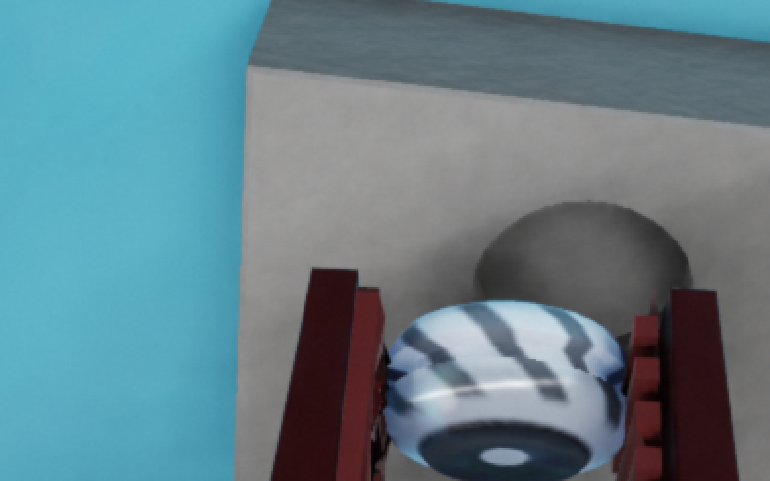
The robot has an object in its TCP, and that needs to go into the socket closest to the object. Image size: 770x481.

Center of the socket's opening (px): [582, 295]
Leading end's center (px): [509, 336]
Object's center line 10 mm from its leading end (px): [505, 436]
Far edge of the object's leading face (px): [514, 381]
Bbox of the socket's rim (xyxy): [471, 201, 693, 381]
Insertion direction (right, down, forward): [0.03, -0.55, 0.84]
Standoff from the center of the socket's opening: 18.9 mm
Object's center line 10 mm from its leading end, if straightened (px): [507, 406]
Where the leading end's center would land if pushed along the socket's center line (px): [511, 227]
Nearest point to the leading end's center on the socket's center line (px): [588, 408]

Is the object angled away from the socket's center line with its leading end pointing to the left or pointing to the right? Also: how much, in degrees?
2° right

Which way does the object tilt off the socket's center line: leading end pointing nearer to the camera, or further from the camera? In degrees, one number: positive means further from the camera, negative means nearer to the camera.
-27

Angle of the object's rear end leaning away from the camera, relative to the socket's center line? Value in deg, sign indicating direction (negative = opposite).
27

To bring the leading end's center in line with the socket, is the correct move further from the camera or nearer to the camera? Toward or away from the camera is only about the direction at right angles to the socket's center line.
Further

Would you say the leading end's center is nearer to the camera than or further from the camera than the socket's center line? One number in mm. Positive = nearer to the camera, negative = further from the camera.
8.8
